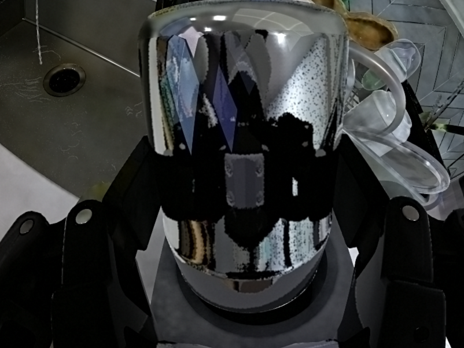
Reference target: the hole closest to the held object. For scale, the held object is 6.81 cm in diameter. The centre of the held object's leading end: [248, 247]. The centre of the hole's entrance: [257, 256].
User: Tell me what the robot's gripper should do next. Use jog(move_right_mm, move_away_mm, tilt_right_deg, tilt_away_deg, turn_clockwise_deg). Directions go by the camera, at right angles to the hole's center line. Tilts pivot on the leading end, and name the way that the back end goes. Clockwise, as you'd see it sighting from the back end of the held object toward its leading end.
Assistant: jog(4.3, -0.7, 2, -5, 0)
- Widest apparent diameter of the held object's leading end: 141 px
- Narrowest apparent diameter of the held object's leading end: 112 px
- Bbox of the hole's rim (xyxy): [186, 204, 327, 325]
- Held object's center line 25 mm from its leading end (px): [247, 210]
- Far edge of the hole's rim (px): [258, 204]
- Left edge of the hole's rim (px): [187, 251]
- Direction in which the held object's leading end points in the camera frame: [0.00, 0.84, 0.54]
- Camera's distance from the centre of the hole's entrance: 12.0 cm
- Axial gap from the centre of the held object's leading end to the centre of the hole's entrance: 6.9 mm
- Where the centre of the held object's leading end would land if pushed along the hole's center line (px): [248, 254]
